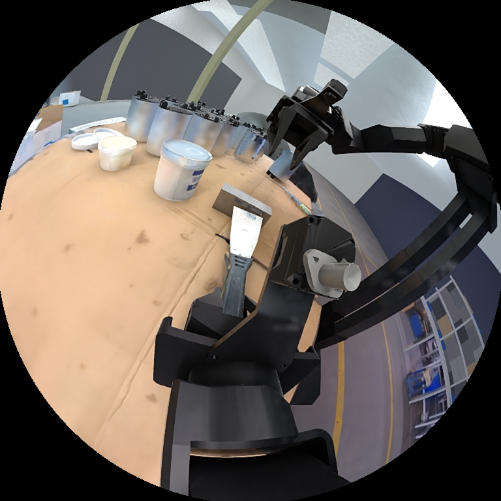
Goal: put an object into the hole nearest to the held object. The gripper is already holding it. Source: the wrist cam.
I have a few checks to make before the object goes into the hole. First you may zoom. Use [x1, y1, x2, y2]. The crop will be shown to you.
[180, 170, 320, 310]
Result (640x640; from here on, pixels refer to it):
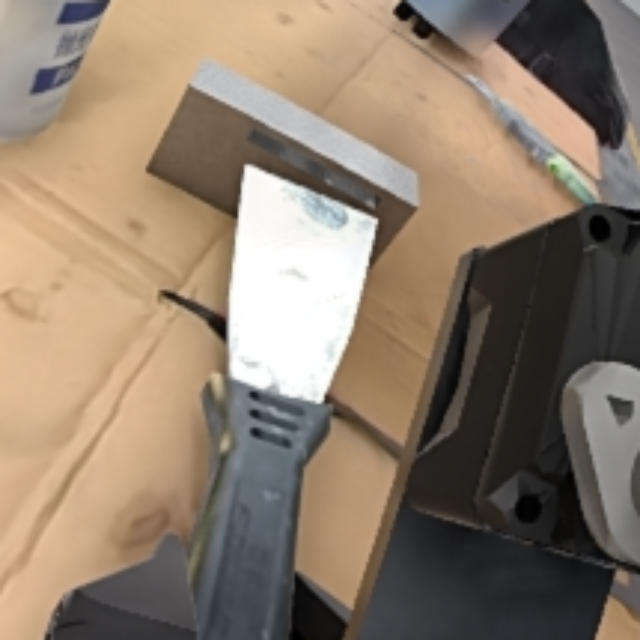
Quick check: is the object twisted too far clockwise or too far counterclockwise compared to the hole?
counterclockwise
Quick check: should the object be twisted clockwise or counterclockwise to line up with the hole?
clockwise
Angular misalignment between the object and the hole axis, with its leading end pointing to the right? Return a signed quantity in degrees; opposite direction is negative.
1
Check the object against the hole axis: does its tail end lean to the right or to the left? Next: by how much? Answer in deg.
left, 1 deg
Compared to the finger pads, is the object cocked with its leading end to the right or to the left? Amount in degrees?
right, 1 deg
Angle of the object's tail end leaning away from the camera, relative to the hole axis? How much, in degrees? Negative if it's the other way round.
5
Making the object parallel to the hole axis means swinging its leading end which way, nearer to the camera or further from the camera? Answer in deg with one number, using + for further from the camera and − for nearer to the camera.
5
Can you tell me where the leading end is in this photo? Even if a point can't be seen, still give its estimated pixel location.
(312, 192)
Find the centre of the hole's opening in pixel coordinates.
(315, 169)
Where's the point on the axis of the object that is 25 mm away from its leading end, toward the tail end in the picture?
(303, 236)
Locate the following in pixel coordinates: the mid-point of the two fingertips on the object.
(225, 574)
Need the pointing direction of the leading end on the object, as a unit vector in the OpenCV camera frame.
[0.11, -0.74, 0.67]
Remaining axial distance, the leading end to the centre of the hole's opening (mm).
17.8 mm
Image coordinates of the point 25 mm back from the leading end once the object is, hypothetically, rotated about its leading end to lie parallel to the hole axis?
(305, 231)
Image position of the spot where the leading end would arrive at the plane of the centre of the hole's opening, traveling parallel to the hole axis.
(316, 167)
